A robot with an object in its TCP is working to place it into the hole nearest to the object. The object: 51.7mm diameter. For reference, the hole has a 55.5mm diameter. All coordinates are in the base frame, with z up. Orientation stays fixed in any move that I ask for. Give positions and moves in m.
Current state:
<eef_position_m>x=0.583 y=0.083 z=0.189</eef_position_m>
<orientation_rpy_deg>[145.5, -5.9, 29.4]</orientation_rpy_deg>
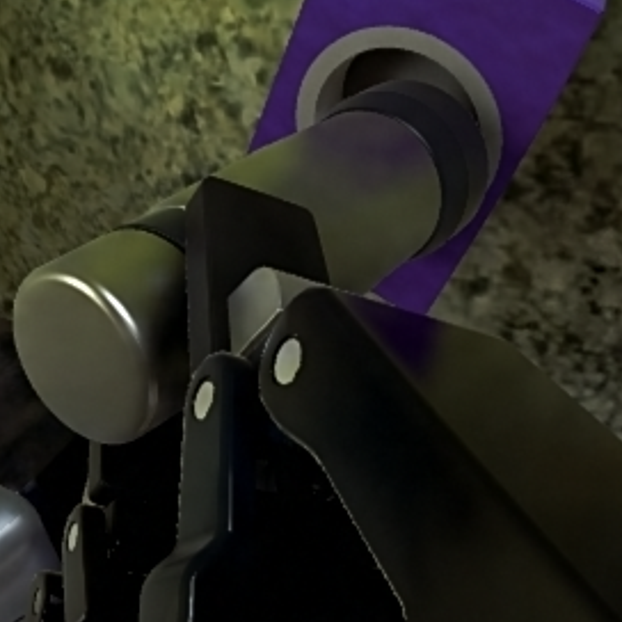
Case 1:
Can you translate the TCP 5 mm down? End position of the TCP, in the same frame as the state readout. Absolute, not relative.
x=0.583 y=0.083 z=0.184
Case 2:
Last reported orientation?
[145.5, -5.9, 29.4]
